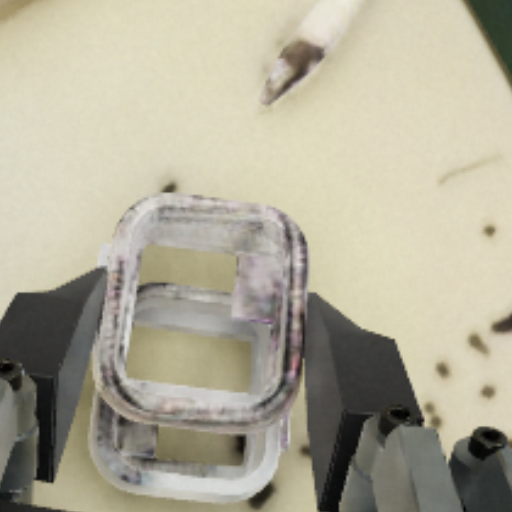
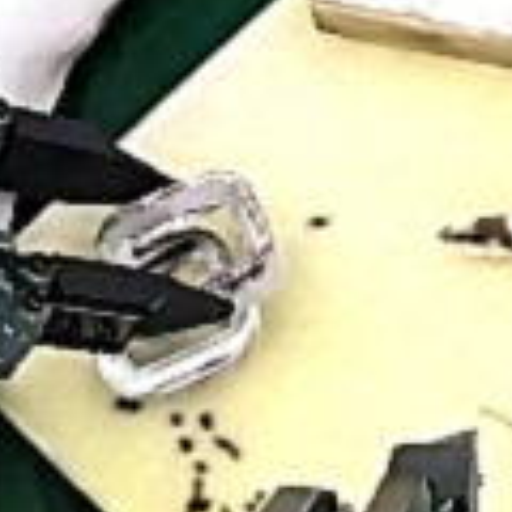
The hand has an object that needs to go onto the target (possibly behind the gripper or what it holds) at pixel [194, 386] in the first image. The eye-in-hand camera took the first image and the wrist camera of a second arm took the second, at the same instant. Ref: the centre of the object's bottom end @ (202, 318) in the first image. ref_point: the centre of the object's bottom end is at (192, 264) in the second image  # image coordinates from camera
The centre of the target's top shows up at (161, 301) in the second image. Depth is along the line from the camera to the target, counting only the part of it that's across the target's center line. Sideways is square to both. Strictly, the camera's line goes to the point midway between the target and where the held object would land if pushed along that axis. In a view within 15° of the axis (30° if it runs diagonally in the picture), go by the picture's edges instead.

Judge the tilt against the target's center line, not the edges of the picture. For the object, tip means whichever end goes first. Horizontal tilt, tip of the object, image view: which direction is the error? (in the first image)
Right

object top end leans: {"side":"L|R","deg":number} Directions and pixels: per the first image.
{"side":"L","deg":7.0}

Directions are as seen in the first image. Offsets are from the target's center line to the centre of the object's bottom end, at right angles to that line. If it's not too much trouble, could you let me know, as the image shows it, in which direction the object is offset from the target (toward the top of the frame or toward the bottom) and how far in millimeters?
Toward the top of the frame, 13.0 mm

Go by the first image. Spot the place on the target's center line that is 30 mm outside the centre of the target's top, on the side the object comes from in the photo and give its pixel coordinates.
(221, 354)

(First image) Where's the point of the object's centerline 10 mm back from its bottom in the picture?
(205, 304)

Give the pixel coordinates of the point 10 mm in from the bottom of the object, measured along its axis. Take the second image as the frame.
(182, 244)

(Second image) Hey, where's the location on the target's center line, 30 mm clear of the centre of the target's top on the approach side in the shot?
(133, 253)

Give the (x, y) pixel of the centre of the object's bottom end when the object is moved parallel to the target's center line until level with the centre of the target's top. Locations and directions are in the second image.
(200, 280)

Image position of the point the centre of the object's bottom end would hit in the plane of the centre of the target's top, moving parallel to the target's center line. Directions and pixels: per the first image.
(194, 330)
